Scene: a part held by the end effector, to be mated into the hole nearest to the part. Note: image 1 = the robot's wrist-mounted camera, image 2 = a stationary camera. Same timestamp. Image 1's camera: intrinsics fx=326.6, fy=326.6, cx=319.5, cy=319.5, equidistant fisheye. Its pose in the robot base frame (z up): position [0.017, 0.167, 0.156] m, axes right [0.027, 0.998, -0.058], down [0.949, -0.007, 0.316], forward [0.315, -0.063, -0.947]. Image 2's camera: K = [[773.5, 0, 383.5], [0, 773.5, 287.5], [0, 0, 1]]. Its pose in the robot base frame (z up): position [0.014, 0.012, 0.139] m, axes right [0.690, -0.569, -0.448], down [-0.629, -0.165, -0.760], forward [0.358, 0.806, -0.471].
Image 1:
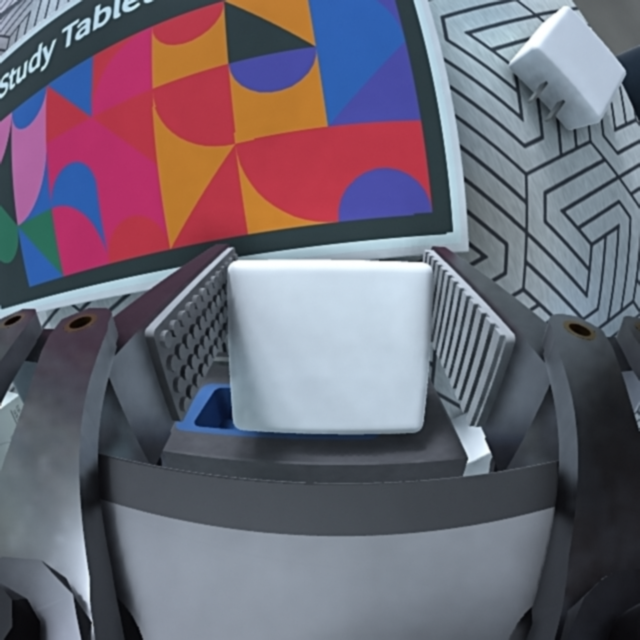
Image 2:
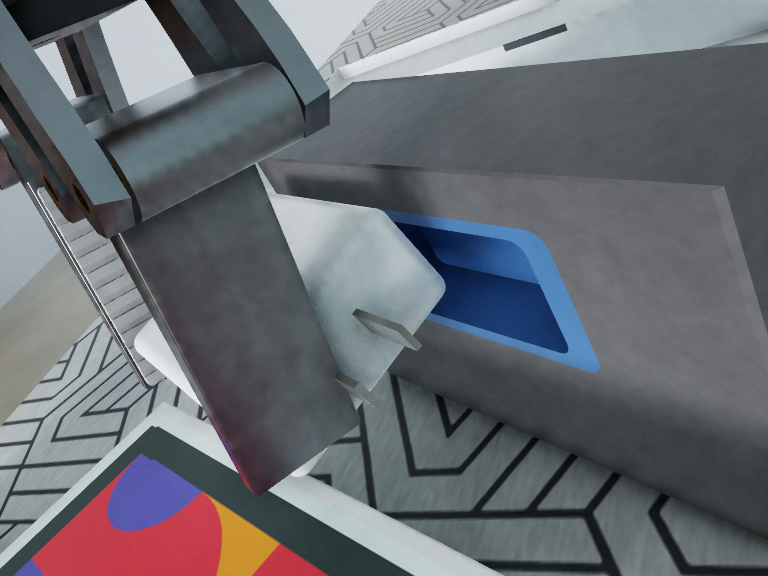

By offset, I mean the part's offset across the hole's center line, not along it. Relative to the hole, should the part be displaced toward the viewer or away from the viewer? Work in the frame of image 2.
Toward the viewer

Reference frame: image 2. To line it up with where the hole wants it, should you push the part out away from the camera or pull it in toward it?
Pull in

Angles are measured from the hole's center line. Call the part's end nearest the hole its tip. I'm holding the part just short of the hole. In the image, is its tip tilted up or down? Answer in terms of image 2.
Up

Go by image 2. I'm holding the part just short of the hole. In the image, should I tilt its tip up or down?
Down

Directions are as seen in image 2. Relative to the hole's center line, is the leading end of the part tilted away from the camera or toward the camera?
Toward

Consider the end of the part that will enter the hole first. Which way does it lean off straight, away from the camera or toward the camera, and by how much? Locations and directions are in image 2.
Toward the camera, 7°

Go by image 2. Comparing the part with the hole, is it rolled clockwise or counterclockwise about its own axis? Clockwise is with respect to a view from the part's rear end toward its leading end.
Counterclockwise

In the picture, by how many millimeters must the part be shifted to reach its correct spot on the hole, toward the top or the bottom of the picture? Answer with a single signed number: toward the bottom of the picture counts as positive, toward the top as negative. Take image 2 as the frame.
+22.5 mm

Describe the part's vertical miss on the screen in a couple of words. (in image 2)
Too far up

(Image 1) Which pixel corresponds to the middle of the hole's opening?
[278, 408]

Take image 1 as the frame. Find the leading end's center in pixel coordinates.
[328, 419]

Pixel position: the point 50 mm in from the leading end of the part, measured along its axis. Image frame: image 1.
[330, 263]

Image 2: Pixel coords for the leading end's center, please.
[349, 231]

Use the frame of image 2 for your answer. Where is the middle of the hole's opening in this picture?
[446, 277]

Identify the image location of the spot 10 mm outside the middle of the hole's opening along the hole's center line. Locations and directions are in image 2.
[416, 306]

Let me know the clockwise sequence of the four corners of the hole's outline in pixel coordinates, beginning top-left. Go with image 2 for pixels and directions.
[343, 213], [520, 242], [573, 356], [396, 302]

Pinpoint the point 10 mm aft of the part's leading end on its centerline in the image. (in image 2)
[322, 264]

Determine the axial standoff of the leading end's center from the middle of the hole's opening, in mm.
6.1 mm

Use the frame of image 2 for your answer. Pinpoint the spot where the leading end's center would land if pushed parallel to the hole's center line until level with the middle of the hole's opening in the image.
[367, 216]

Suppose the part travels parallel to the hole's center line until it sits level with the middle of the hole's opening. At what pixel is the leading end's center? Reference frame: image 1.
[328, 434]

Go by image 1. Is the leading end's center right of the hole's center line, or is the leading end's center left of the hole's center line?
Right

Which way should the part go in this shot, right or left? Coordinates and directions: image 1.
It should go left.
